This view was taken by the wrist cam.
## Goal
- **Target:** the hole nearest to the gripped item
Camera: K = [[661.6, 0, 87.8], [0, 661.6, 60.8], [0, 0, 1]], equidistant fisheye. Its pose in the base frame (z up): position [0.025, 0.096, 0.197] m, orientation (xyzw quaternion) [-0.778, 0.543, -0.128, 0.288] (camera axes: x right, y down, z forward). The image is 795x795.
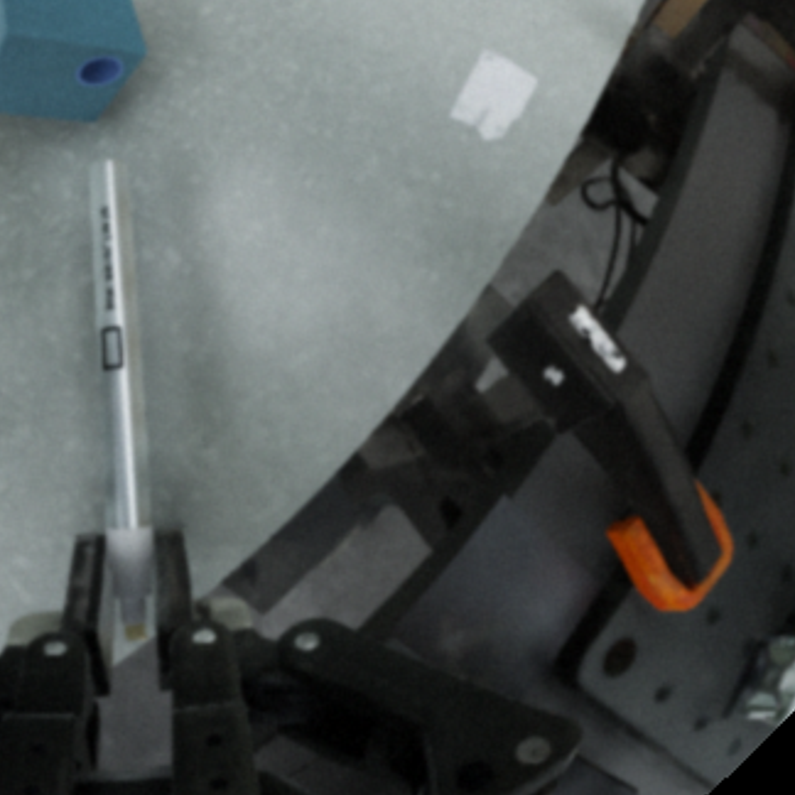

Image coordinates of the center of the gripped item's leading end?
[108, 165]

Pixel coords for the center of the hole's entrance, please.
[99, 71]

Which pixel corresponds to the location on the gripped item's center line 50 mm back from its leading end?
[119, 339]

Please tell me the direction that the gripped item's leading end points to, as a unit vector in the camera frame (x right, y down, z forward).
[-0.04, -0.81, 0.59]

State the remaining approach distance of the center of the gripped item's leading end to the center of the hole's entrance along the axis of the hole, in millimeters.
33.0 mm

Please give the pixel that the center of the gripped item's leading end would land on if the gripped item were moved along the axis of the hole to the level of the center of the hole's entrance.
[88, 73]

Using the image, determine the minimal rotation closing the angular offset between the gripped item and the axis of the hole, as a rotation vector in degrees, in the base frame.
[0, 1, 8]

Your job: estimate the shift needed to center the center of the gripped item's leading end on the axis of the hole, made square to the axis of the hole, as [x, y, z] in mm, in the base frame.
[2.0, -3.1, -0.2]

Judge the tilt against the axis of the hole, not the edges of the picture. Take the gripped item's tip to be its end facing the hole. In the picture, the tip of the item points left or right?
right

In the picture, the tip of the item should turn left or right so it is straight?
left

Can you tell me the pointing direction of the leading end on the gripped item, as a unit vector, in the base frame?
[0.91, 0.42, 0.01]
